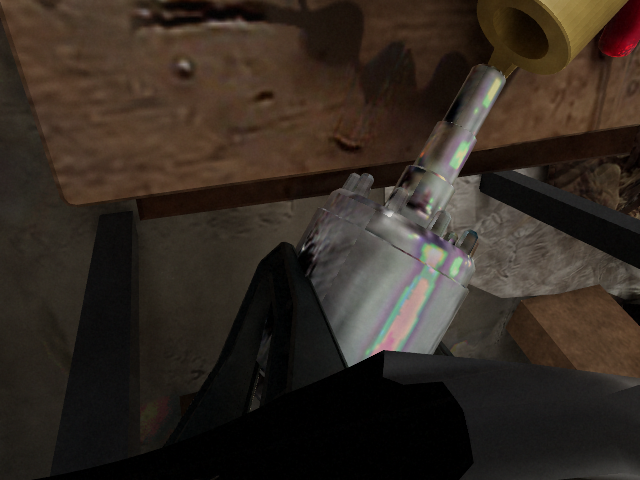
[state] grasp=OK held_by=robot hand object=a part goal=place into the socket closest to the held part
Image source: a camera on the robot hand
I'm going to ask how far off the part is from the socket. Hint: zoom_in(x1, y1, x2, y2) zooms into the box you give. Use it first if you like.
zoom_in(310, 0, 630, 320)
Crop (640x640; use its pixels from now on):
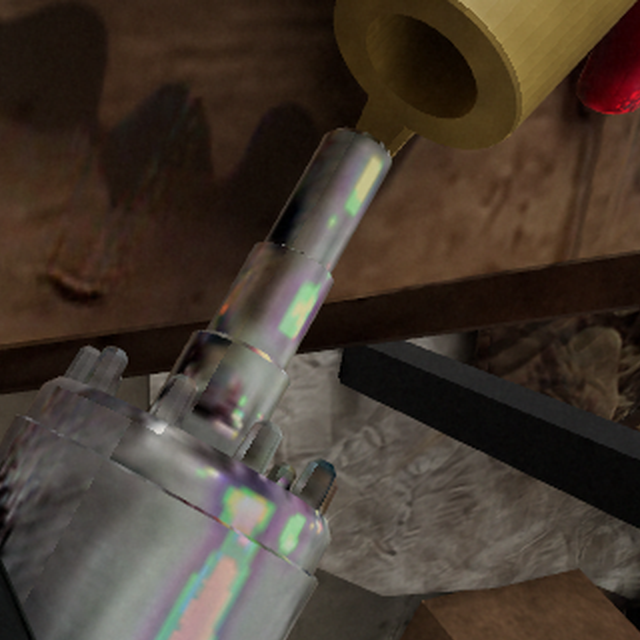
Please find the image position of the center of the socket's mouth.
x=419, y=68
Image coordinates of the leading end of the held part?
x=360, y=146
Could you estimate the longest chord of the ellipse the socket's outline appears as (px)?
133
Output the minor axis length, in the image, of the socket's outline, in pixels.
76
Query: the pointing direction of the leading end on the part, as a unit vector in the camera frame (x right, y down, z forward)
[0.49, -0.87, -0.04]
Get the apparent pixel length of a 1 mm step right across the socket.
6.8
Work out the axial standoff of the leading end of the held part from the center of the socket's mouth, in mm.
10.0
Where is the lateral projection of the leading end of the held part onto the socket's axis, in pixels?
x=371, y=120
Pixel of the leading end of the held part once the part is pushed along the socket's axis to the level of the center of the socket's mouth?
x=405, y=97
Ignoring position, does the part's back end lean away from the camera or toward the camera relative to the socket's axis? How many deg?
2° toward
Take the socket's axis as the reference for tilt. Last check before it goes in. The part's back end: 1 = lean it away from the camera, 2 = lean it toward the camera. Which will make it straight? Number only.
1
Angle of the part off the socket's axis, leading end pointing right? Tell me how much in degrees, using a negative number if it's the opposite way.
-14
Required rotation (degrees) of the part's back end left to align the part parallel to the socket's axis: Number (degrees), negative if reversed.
14
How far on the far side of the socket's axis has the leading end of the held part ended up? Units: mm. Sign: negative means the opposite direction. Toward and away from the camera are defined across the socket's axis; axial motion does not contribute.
8.6
